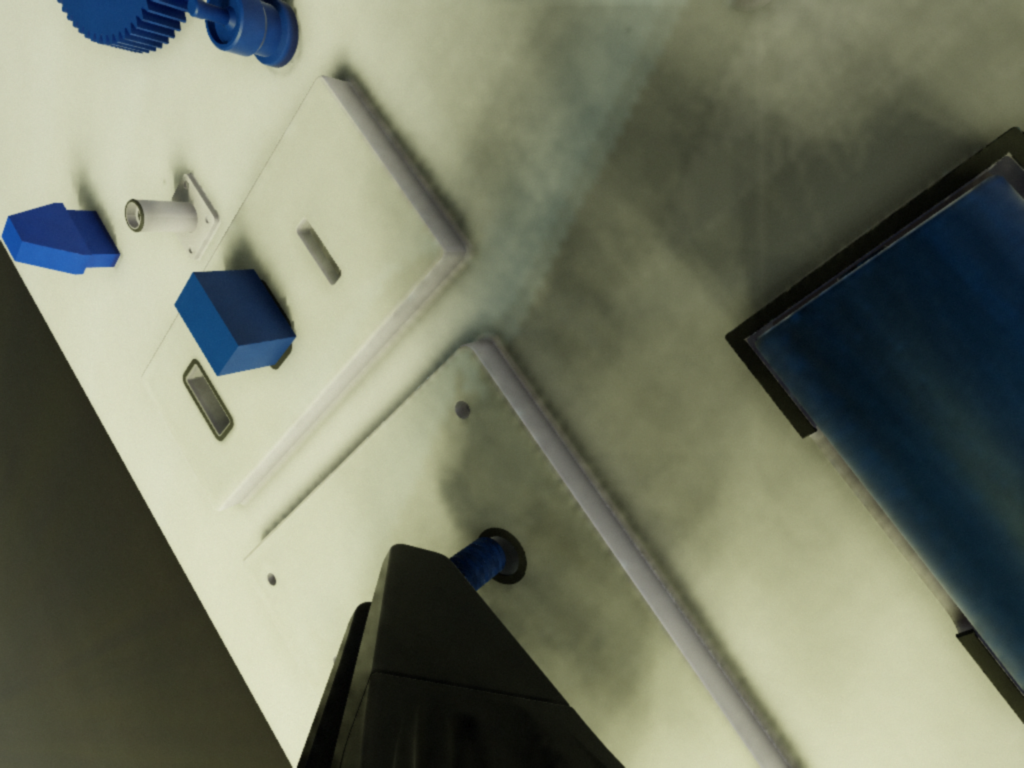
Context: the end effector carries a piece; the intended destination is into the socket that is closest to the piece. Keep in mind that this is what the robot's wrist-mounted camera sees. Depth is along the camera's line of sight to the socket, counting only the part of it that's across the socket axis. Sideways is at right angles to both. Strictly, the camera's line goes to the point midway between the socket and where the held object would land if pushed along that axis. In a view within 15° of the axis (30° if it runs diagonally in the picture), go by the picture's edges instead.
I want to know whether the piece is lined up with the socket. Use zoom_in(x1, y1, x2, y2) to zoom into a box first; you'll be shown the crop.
zoom_in(430, 500, 530, 600)
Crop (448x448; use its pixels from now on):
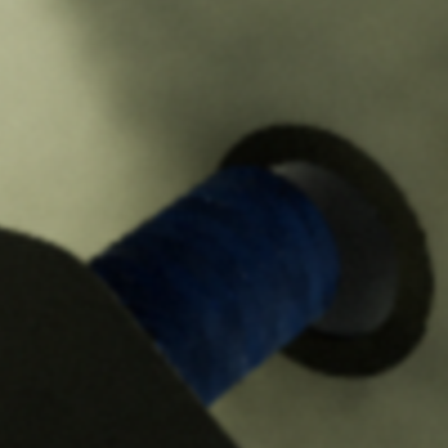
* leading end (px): (266, 244)
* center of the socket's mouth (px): (317, 252)
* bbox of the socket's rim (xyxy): [239, 162, 398, 341]
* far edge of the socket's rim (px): (261, 294)
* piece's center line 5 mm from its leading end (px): (205, 290)
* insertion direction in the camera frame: [0.52, -0.19, 0.83]
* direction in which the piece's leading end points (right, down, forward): [0.52, -0.18, 0.84]
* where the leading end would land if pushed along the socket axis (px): (291, 225)

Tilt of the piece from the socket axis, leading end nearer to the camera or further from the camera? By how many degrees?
further, 0.8°
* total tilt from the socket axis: 0.8°
